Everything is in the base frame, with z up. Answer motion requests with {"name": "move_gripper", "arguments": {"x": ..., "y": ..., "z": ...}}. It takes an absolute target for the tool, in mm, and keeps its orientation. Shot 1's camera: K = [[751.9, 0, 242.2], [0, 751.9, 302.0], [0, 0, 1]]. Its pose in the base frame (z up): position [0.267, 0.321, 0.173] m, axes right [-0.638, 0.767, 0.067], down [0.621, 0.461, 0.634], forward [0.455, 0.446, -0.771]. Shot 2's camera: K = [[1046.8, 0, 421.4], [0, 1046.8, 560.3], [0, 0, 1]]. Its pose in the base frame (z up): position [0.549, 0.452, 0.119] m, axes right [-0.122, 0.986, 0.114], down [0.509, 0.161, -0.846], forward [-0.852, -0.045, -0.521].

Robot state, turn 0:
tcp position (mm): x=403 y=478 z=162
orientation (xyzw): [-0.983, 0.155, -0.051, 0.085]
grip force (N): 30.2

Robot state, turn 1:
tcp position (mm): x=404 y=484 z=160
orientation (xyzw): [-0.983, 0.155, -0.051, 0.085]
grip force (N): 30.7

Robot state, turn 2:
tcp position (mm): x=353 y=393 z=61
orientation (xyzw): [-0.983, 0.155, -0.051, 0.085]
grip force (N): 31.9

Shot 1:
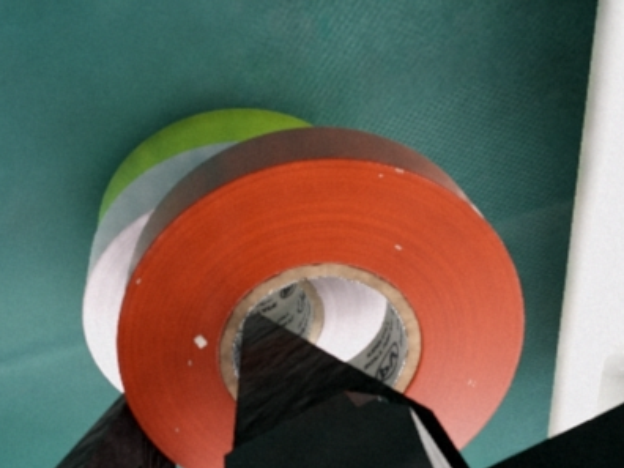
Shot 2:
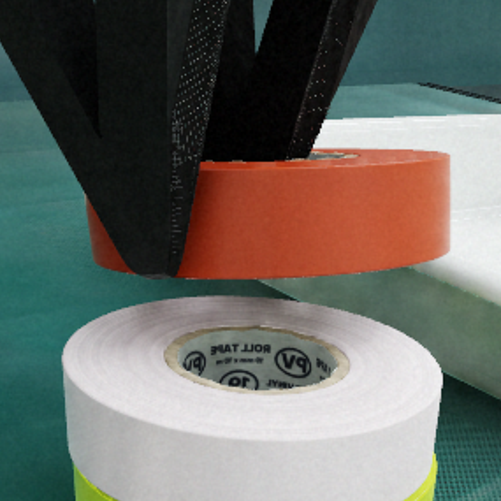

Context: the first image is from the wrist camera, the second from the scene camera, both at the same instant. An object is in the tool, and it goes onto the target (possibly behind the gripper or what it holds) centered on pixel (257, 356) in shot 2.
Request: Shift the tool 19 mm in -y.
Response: {"name": "move_gripper", "arguments": {"x": 353, "y": 374, "z": 61}}
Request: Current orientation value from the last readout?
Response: [-0.983, 0.155, -0.051, 0.085]
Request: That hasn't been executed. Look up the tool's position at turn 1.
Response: x=404 y=484 z=160
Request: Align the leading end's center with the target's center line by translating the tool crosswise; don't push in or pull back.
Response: {"name": "move_gripper", "arguments": {"x": 374, "y": 395, "z": 61}}
